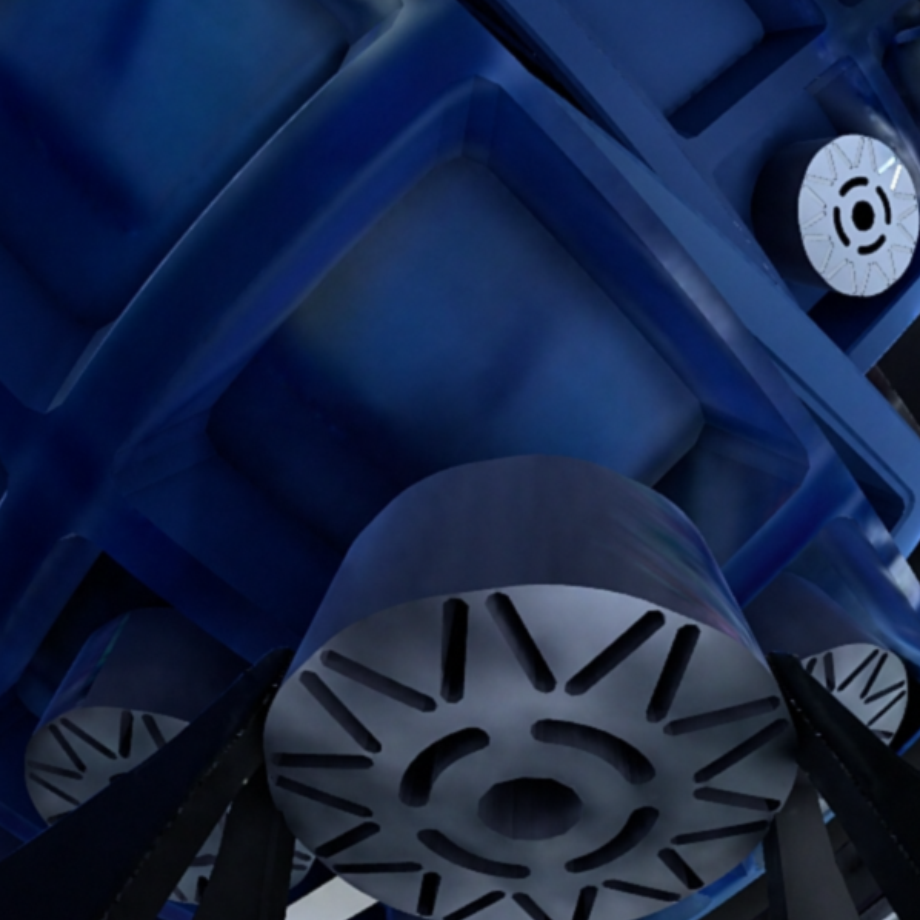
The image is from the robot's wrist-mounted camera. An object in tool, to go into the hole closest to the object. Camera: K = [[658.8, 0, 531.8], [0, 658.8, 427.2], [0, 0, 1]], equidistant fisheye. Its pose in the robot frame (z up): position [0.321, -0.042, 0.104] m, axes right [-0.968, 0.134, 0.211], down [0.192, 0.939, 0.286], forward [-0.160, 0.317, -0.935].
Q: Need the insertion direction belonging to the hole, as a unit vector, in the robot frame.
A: [0.00, 0.00, -1.00]

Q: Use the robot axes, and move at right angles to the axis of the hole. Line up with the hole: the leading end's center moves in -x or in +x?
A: +x

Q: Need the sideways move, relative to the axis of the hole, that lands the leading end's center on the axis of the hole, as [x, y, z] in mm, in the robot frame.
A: [1.6, -29.7, 0.0]

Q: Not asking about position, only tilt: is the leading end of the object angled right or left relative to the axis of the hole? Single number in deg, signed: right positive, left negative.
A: 12

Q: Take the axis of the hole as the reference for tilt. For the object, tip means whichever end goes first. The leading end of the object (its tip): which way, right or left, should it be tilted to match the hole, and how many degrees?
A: Left, 12°

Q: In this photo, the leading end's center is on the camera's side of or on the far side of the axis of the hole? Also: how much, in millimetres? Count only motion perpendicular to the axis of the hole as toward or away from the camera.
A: Far side, 29.5 mm
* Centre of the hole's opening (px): (485, 476)
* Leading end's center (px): (530, 642)
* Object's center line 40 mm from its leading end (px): (530, 807)
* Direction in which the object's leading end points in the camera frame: [0.00, -0.30, 0.95]
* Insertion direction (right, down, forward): [-0.21, -0.29, 0.93]
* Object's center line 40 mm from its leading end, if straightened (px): (590, 800)
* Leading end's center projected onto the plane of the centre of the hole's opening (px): (517, 608)
